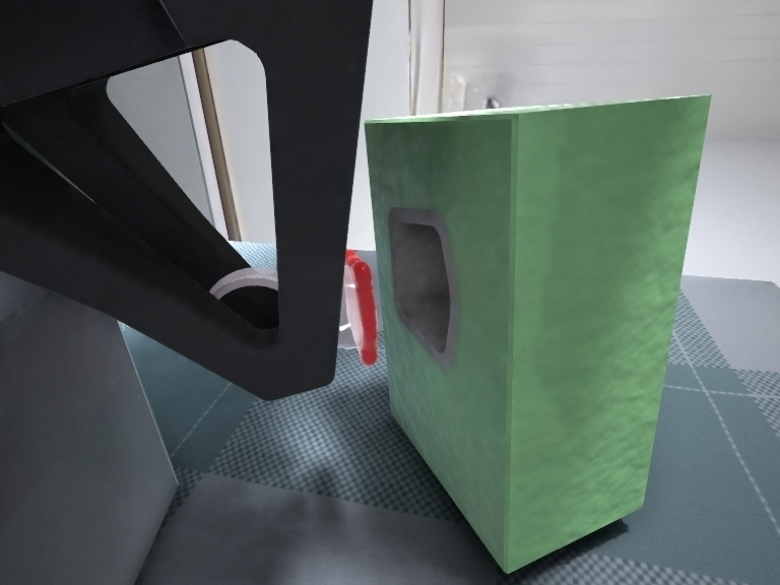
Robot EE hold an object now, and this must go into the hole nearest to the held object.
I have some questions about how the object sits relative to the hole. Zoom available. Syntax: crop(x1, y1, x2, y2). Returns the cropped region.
crop(180, 120, 530, 470)
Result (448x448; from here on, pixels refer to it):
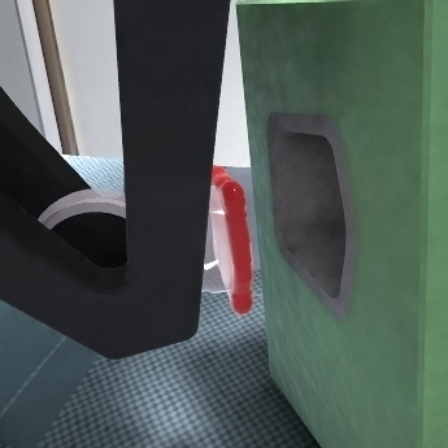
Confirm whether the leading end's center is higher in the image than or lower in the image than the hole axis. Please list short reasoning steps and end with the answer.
Leading end at (240, 234), hole at (307, 208)
Gap along the axis ≈ 12.6 mm
Pushed straight in, it lands at (311, 217)
Its miss has a component of 10.1 px toward the bottom of the picture
Scale that way ≈ 5.99 px/mm
Offset = 10.1 / 5.99 = 1.7 mm
Answer: lower
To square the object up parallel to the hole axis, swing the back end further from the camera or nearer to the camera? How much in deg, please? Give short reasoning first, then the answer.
If it were straight, the object would be seen about 74° from end-on
It's seen about 80° from end-on
Its back end leans 80 - 74 = 6° further from the camera, so its leading end points nearer to the camera
Answer: nearer, 6°
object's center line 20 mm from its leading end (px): (112, 254)
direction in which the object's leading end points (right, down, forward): [0.96, -0.15, 0.22]
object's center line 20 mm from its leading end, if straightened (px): (114, 263)
